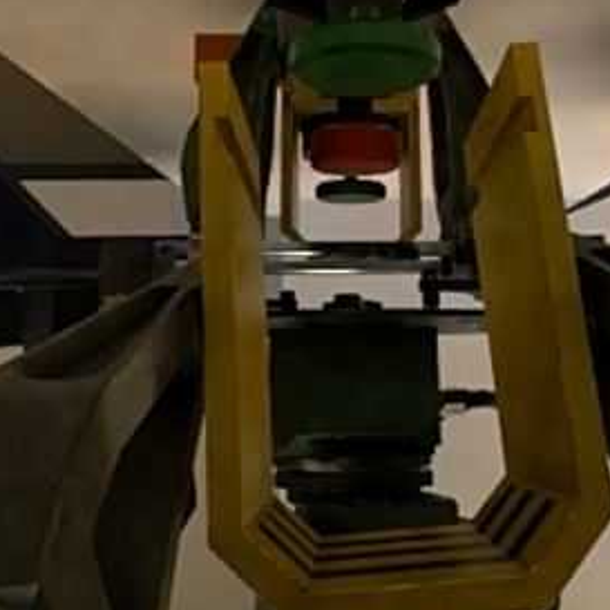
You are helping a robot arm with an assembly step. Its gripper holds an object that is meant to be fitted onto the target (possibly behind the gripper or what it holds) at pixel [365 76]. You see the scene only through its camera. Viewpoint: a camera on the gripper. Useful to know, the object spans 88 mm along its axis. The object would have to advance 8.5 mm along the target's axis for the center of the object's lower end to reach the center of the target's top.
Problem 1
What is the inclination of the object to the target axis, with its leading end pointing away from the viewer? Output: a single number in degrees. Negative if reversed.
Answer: +8

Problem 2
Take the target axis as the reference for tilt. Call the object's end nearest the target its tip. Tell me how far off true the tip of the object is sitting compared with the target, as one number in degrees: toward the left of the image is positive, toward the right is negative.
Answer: 4°

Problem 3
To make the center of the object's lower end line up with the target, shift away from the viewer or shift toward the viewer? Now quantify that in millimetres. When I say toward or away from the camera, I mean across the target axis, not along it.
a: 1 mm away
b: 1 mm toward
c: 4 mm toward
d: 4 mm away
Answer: d

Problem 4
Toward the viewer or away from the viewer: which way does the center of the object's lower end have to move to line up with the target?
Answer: Away

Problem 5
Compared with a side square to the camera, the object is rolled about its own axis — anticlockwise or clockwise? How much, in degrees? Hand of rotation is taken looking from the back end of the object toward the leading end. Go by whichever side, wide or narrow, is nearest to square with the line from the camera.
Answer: 4° clockwise
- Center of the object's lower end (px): x=364, y=110
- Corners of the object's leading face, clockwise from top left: x=197, y=61, x=537, y=40, x=483, y=144, x=238, y=161
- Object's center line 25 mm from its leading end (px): x=375, y=227
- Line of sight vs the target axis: 72°
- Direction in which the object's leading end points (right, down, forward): [-0.08, -0.96, 0.28]
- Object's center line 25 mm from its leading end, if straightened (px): x=366, y=231
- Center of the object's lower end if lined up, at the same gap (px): x=365, y=115
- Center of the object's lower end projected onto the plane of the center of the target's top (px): x=364, y=70
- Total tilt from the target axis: 9°
